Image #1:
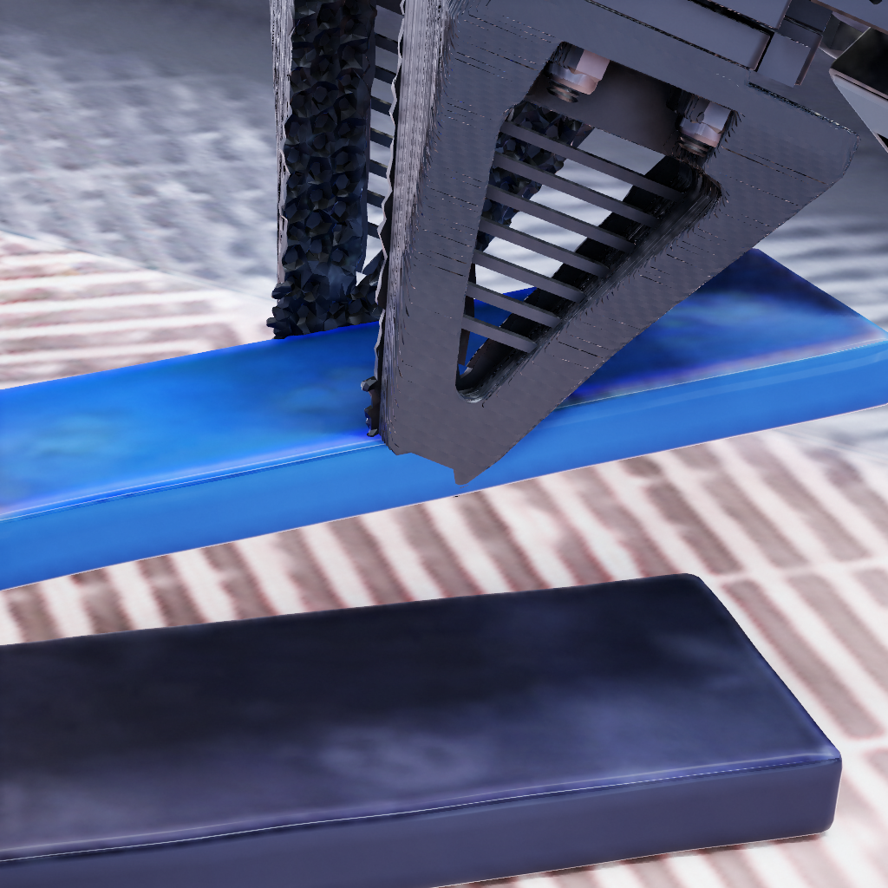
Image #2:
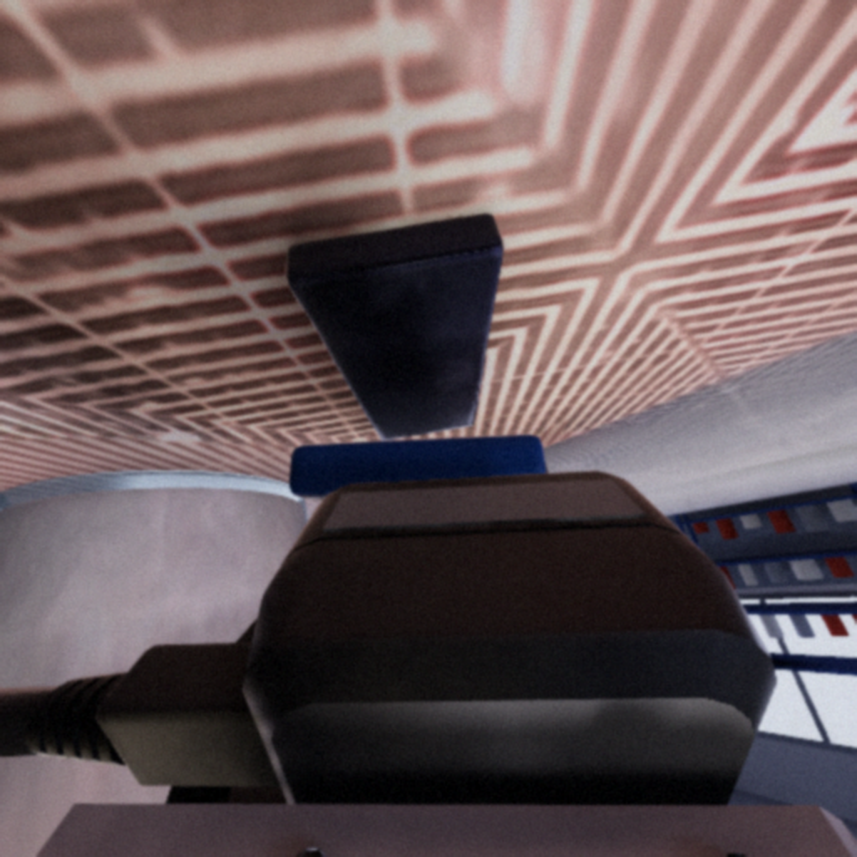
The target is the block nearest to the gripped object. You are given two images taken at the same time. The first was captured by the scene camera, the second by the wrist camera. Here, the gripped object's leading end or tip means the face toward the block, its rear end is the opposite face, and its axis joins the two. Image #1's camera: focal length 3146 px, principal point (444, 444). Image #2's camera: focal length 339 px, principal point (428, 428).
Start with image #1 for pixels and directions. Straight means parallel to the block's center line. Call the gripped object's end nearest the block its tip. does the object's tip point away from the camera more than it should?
no
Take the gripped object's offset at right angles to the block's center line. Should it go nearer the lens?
Yes
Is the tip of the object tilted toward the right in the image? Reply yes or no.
yes
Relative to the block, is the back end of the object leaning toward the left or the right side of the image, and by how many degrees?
Toward the left side, 9 degrees
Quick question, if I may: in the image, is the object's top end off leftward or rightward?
It is off 9° leftward.
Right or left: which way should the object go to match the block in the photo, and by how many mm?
Left, 4 mm
